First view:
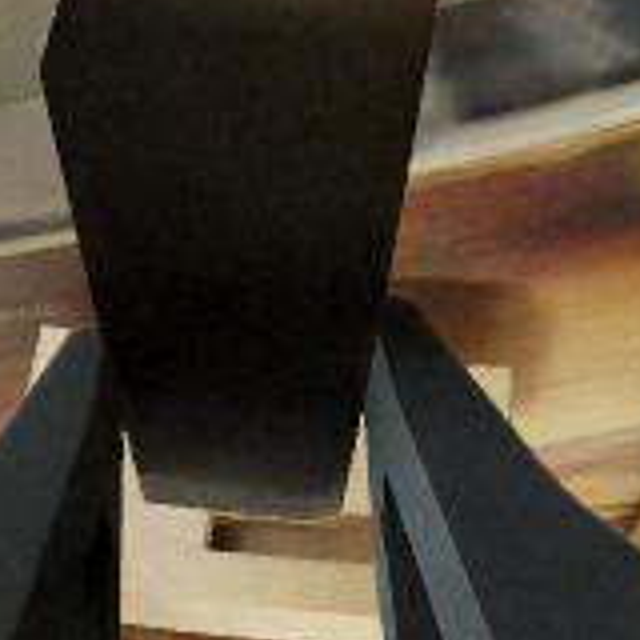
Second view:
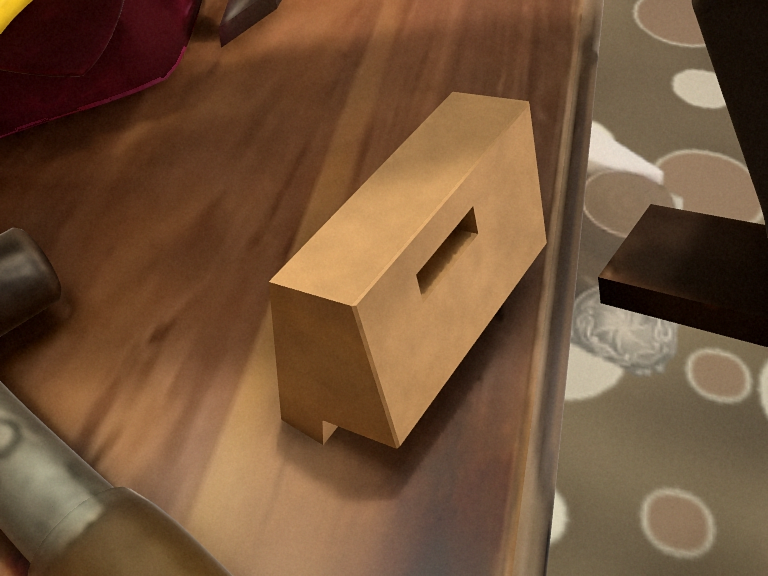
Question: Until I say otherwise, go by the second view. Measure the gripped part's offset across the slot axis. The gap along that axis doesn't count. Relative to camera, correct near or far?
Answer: Far

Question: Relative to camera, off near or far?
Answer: Near

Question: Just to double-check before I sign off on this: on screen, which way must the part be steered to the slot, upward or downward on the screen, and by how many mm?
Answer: Downward, 7 mm

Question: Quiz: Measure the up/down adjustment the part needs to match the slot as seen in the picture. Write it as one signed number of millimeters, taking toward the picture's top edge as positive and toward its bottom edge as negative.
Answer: -7 mm
